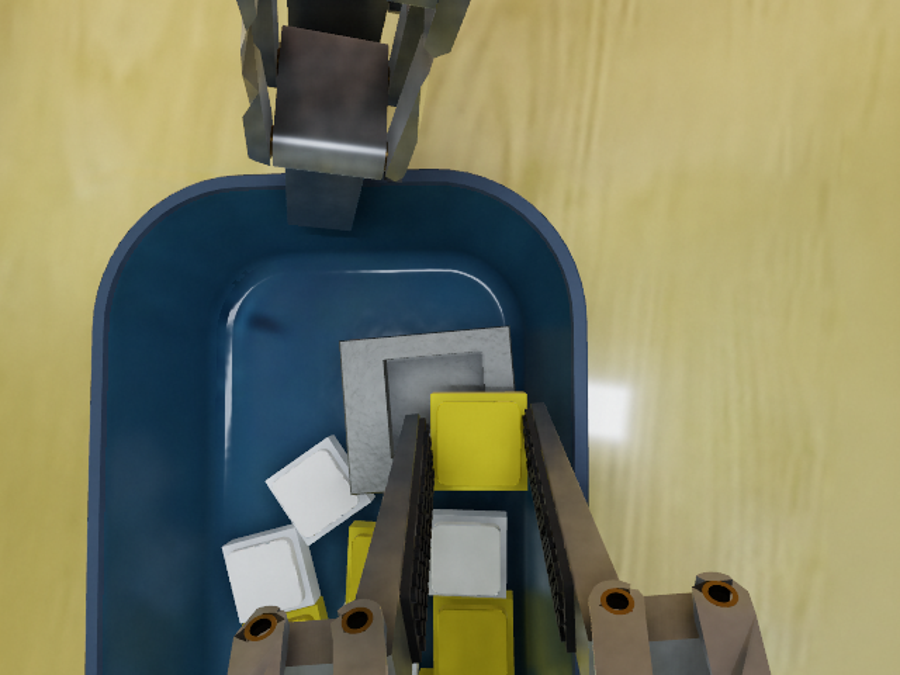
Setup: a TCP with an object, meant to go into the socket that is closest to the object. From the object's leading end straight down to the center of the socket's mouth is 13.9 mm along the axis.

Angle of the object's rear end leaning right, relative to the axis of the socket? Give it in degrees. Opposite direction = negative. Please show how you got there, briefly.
Leading end at (478, 437)
10 mm back along its center line: (478, 442)
If it were straight, that would be at (478, 441)
The difference has a component of 0.3 px right
At about 3.11 px/mm, that's 0.3 / 3.11 = 0.1 mm
Its rear end leans asin(0.1 / 10) = 1° that way, so its leading end points left
Answer: 1
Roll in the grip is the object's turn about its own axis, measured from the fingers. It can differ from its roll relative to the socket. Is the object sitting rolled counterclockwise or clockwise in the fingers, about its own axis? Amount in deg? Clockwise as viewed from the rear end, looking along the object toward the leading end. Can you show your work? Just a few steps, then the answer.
Across its leading end, its midline runs from (432, 437) to (524, 438)
Square in the fingers, that would run from (433, 442) to (524, 433)
So it's rolled about 5° clockwise
Answer: 5° clockwise
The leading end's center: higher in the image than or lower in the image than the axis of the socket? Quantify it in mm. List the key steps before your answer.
Leading end at (478, 437), socket at (436, 404)
Gap along the axis ≈ 13.9 mm
Pushed straight in, it lands at (478, 433)
Its miss has a component of 28.0 px down in the image
Scale that way ≈ 2.76 px/mm
Offset = 28.0 / 2.76 = 10.1 mm
Answer: 10.1 mm lower
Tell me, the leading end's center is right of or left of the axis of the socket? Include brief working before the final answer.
Leading end at (478, 437), socket at (436, 404)
Gap along the axis ≈ 13.9 mm
Pushed straight in, it lands at (478, 433)
Its miss has a component of 42.8 px right
Scale that way ≈ 2.74 px/mm
Offset = 42.8 / 2.74 = 15.6 mm
Answer: Right
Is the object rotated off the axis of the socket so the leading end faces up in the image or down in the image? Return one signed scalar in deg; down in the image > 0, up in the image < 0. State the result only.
-1
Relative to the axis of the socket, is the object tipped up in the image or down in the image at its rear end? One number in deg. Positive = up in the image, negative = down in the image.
-1
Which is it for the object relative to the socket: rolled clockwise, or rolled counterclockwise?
Clockwise
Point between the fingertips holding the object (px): (477, 440)
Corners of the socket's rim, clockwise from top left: (382, 359), (481, 350), (490, 451), (390, 459)
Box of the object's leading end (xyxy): [432, 391, 525, 484]
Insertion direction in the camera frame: [0.06, 0.05, 1.00]
